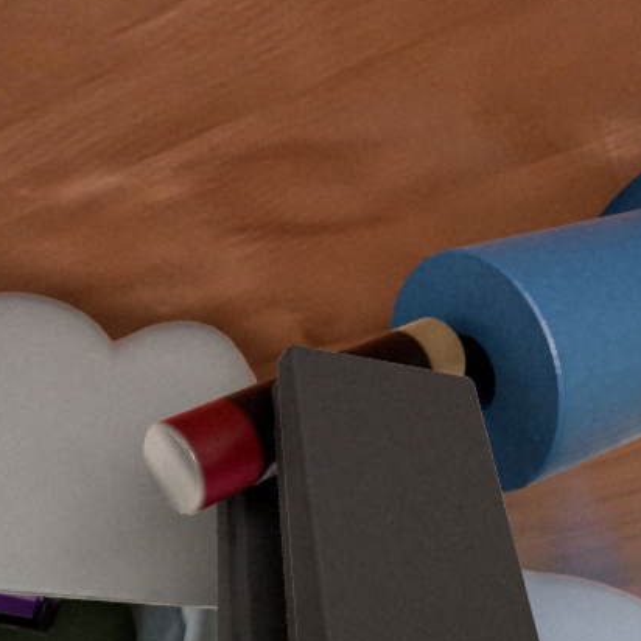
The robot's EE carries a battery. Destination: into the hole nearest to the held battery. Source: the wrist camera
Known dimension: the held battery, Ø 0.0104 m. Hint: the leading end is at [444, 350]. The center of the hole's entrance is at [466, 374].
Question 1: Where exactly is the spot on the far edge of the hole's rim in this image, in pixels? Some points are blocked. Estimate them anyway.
[441, 381]
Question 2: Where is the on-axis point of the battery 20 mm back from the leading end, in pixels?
[338, 397]
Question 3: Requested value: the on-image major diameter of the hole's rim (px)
82 px
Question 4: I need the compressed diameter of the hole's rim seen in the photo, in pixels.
52 px
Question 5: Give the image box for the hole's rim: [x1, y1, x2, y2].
[439, 334, 495, 414]
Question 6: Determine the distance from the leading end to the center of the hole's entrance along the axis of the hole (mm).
3 mm
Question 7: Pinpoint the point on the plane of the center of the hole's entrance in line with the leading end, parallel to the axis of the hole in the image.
[460, 346]
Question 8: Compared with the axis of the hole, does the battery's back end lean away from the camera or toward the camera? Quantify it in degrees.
Toward, 6°
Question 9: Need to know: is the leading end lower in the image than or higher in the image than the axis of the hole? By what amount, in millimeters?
Higher, 4 mm
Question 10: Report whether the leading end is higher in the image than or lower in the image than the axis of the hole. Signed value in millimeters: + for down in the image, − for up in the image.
-4
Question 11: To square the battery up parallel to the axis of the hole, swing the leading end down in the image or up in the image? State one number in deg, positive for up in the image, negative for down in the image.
-5
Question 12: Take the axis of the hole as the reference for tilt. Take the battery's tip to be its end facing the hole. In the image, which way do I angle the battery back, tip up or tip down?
Tip down
